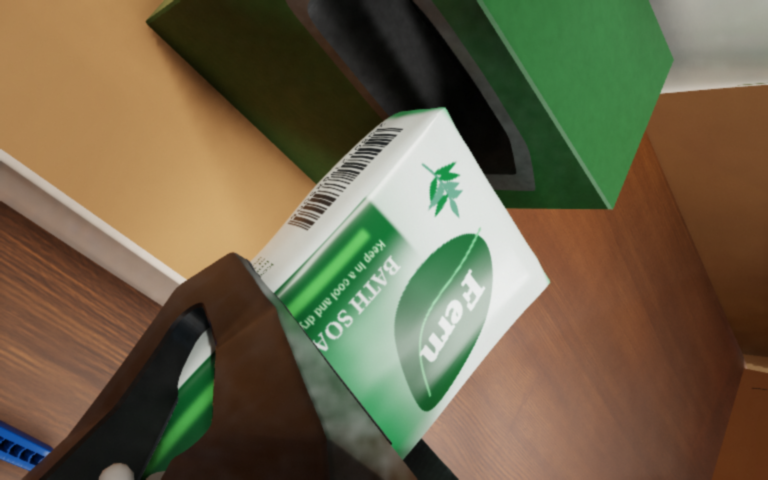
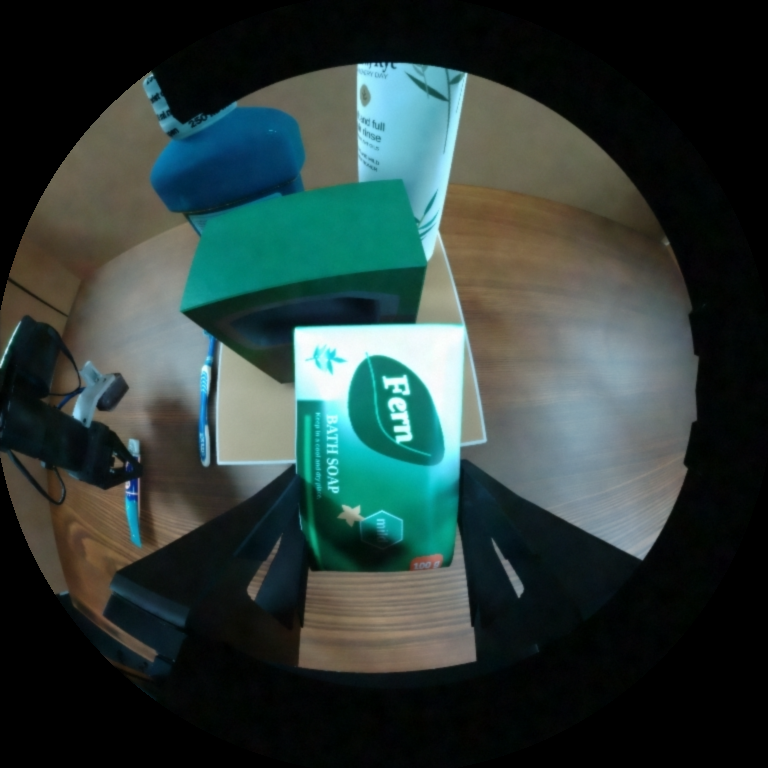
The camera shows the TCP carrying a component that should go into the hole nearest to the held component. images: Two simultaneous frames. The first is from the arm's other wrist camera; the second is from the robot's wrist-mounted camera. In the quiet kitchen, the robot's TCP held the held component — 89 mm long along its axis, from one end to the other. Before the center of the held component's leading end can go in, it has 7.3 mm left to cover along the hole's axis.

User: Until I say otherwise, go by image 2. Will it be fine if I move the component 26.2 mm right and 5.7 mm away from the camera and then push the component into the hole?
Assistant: No. That move goes the wrong way. Tilt the component's rear end 5° right and 13° towards the camera, pivoting on its leading end. Move the component 26.2 mm left and 5.7 mm away from the camera. Then push it straight in.
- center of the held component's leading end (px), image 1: (477, 195)
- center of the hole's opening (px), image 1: (419, 90)
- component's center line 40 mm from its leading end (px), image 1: (363, 326)
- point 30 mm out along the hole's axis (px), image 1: (351, 202)
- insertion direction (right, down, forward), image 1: [0.46, -0.82, 0.35]
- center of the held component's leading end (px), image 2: (380, 328)
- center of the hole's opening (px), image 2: (307, 323)
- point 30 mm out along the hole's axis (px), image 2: (310, 401)
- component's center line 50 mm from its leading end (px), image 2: (382, 470)
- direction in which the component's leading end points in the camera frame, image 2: [-0.01, -1.00, 0.03]
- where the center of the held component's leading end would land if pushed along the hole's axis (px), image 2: (378, 310)
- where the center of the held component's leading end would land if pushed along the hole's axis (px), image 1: (490, 171)
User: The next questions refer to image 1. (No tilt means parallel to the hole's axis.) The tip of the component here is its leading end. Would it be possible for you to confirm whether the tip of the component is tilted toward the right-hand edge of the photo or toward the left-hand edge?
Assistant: It is tilted toward the right-hand edge.
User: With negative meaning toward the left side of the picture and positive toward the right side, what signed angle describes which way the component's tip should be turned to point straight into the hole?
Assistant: -12°
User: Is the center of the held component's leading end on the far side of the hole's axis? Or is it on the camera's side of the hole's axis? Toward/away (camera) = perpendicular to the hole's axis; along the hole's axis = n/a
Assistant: far side
